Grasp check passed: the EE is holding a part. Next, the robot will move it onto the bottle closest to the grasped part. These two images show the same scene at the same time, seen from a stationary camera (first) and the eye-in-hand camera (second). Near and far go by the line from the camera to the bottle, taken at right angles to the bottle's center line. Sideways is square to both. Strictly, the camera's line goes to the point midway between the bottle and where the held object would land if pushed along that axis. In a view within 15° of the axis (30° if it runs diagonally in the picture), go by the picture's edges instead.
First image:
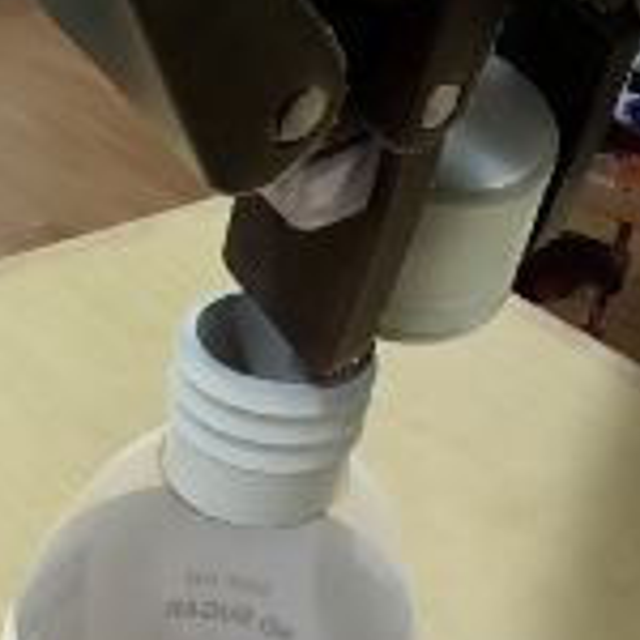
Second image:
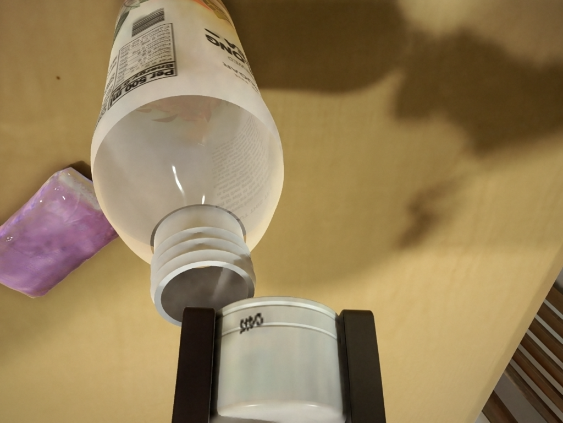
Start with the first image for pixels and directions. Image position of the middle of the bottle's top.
(279, 333)

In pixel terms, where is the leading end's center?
(396, 248)

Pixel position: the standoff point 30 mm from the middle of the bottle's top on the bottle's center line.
(311, 108)

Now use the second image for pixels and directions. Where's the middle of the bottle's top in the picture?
(205, 296)

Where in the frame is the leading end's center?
(275, 324)

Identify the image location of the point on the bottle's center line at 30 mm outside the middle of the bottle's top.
(217, 408)

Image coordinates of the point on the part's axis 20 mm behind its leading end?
(276, 409)

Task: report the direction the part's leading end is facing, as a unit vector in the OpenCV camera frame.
[-0.01, -0.79, 0.61]

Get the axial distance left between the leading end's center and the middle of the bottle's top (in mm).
9.0 mm

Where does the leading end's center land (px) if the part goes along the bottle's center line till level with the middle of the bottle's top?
(268, 297)

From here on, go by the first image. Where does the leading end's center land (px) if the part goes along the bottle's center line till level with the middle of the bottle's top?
(384, 309)

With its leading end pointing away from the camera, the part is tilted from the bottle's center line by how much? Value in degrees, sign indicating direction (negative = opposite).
17.1

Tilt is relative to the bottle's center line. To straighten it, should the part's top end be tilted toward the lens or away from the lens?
Away from the lens, 17.1 degrees.

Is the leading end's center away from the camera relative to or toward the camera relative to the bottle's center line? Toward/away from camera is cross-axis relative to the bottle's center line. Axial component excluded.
Away

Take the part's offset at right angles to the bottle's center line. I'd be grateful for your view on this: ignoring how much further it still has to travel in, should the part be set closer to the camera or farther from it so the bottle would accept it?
closer

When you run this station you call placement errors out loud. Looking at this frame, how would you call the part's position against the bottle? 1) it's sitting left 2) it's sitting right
2

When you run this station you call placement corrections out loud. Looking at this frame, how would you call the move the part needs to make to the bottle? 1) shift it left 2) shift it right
1

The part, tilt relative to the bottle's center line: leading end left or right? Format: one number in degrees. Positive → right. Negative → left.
-4.3

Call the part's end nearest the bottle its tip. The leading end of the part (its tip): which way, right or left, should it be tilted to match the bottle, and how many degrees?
Right, 4.3°

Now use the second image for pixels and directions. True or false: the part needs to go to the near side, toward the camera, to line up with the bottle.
True

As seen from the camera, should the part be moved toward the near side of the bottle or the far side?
near
